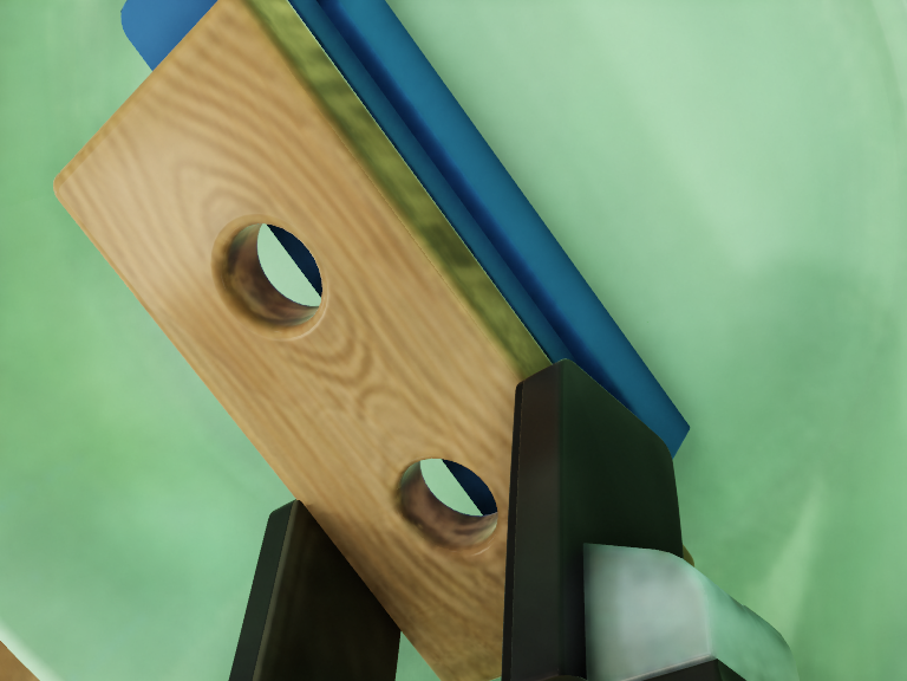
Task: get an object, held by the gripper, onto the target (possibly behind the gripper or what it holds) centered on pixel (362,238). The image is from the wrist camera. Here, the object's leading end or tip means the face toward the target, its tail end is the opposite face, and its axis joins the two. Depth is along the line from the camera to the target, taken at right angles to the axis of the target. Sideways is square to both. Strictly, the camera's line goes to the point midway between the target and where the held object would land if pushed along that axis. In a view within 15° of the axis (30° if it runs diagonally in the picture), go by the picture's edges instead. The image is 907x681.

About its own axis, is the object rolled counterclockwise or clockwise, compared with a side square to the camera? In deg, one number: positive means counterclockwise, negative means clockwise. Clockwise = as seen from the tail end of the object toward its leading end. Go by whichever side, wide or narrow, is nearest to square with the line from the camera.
-10.7
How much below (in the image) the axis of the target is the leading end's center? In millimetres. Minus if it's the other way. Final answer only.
+15.0
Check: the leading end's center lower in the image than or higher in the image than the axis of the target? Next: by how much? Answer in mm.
15.0 mm lower
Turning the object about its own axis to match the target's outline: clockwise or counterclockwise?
counterclockwise
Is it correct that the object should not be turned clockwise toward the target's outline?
Yes
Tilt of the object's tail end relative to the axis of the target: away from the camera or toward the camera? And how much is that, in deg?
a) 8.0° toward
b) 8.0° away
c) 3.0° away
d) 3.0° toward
a
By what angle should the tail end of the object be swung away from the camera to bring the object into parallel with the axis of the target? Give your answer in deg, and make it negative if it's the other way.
+8.0
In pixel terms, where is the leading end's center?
(386, 360)
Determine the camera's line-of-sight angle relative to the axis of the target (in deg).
40.5
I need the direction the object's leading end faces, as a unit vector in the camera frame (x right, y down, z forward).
[0.35, -0.40, 0.84]
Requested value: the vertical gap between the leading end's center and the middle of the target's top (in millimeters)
5.9
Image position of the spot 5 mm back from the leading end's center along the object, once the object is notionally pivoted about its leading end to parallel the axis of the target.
(365, 377)
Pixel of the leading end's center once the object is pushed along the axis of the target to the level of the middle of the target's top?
(409, 341)
